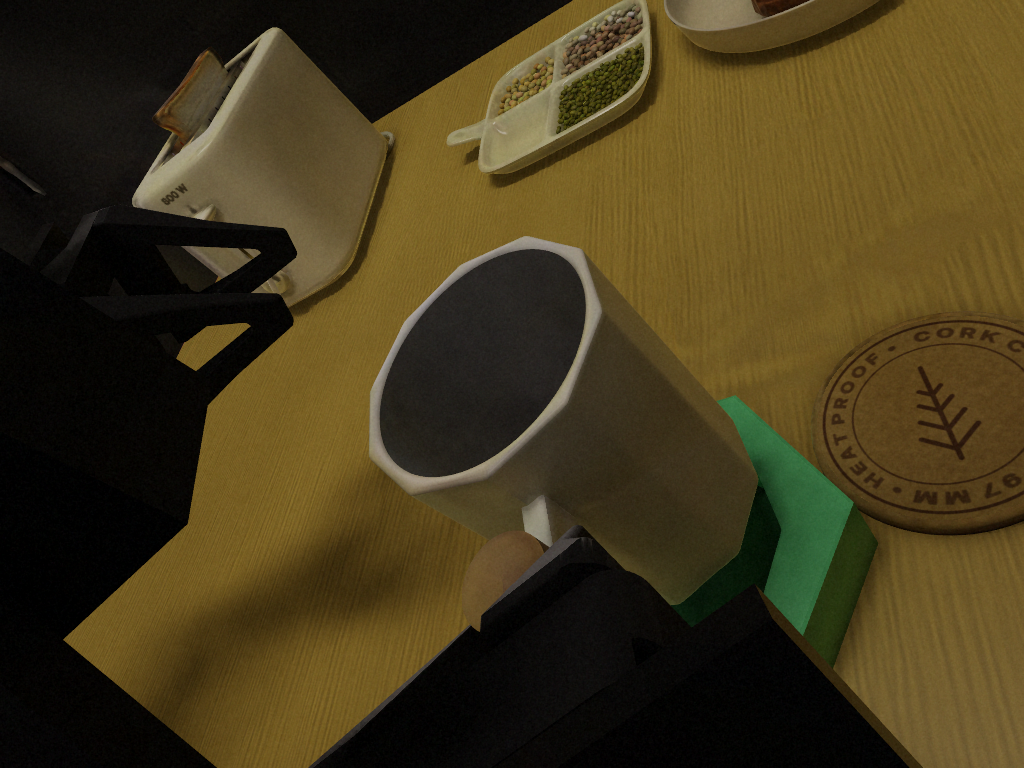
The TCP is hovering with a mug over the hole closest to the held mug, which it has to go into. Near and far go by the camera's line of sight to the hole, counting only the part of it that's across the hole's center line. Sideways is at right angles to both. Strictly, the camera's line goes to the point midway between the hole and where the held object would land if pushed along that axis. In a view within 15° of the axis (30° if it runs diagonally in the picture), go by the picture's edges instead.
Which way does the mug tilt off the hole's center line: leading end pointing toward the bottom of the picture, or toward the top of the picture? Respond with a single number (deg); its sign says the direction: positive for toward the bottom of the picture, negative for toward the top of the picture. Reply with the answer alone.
-4
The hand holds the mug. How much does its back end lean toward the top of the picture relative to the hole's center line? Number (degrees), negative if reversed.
-4
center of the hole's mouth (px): (666, 542)
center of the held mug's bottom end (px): (650, 500)
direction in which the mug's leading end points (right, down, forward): [0.60, 0.49, 0.64]
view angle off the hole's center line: 35 degrees
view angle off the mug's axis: 36 degrees
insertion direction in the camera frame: [0.56, 0.55, 0.62]
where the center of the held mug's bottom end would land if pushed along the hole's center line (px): (678, 529)
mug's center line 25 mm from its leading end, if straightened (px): (618, 468)
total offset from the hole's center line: 7 mm
